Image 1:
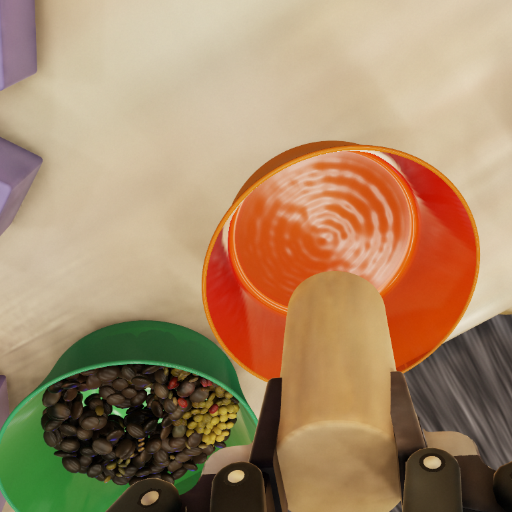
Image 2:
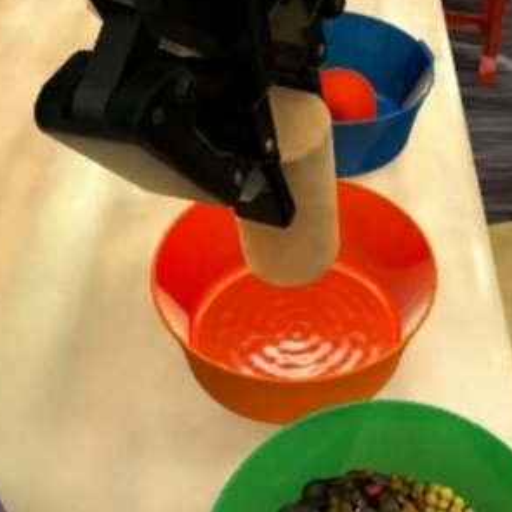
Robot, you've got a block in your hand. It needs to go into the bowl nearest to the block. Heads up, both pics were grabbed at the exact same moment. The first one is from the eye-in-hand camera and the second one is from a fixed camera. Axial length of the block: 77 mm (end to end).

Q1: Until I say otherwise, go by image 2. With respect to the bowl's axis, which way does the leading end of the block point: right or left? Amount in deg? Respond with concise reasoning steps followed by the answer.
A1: Leading end at [292, 247]
10 mm back along its center line: [289, 234]
If it were straight, that would be at [292, 230]
The difference has a component of 2.6 px left
At about 2.55 px/mm, that's 2.6 / 2.55 = 1.0 mm
Its rear end leans asin(1.0 / 10) = 6° that way, so its leading end points right
So: right, 6°
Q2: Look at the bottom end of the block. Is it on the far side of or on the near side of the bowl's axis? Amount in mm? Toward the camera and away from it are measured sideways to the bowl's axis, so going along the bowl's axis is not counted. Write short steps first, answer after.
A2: Image 2: leading end at [292, 247], bowl at [299, 264]
Image 1: leading end at [336, 312], bowl at [346, 284]
Let g be the gap along the axis, d the offset away from image 2's camera, and s the offset to the right in image 2
s ≈ -3.2 mm
In image 2 it looks 6.8 mm out along the axis: 0.68 g + 0.74 d = 6.8
In image 1 it looks -8.3 mm across the axis (right is positive): 0.99 d + 0.11 s = -8.3
Solving: g = 18.7 mm, d = -8.0 mm
So: near side, 8.0 mm
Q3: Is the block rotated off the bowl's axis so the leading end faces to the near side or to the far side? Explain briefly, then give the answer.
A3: If it were straight, the block would be seen about 44° from end-on
It's seen about 33° from end-on
Its rear end leans 44 - 33 = 11° to the near side, so its leading end points to the far side
So: far side
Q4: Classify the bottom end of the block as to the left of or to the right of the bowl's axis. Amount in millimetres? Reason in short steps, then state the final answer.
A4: Leading end at [292, 247], bowl at [299, 264]
Gap along the axis ≈ 18.7 mm
Pushed straight in, it lands at [291, 278]
Its miss has a component of 7.6 px left
Scale that way ≈ 2.38 px/mm
Offset = 7.6 / 2.38 = 3.2 mm
So: left, 3.2 mm
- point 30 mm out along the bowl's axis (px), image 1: [364, 324]
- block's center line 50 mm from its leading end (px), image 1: [334, 404]
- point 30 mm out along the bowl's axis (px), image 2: [300, 214]
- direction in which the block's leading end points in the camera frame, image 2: [-0.06, 0.60, 0.79]
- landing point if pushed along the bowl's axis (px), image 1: [327, 287]
